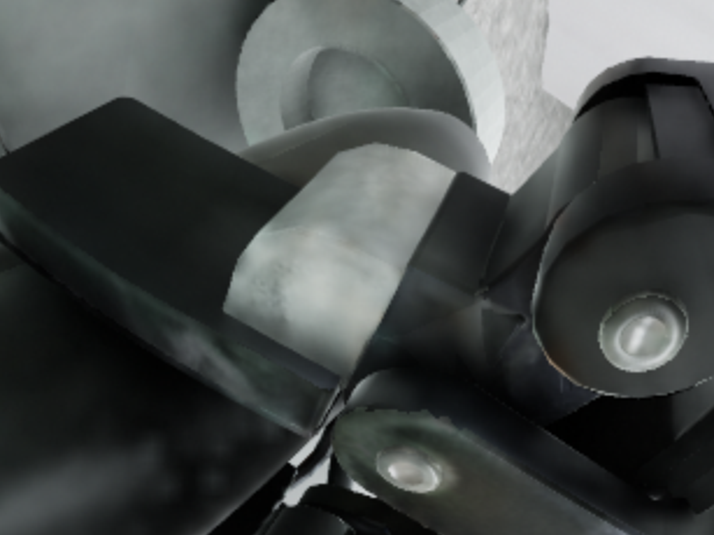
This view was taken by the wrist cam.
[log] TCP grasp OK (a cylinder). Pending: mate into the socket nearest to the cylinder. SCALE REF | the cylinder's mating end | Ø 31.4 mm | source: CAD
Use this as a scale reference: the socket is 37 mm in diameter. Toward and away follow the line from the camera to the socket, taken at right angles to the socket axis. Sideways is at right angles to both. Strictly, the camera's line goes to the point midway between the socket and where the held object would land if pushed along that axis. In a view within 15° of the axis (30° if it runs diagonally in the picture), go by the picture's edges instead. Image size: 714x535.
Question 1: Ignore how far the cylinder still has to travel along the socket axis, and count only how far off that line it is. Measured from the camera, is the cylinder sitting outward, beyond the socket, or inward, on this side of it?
Inward

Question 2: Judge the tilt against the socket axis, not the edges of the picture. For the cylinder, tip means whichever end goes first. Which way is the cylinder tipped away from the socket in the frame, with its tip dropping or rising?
dropping

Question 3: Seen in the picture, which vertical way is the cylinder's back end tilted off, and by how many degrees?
Up, 5.0°
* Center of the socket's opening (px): (342, 121)
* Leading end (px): (438, 167)
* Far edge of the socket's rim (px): (299, 158)
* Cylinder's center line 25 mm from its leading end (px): (378, 210)
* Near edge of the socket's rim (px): (392, 77)
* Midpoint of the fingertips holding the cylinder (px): (43, 291)
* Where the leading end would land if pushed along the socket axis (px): (449, 155)
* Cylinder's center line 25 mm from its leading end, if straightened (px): (380, 223)
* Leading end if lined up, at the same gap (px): (328, 130)
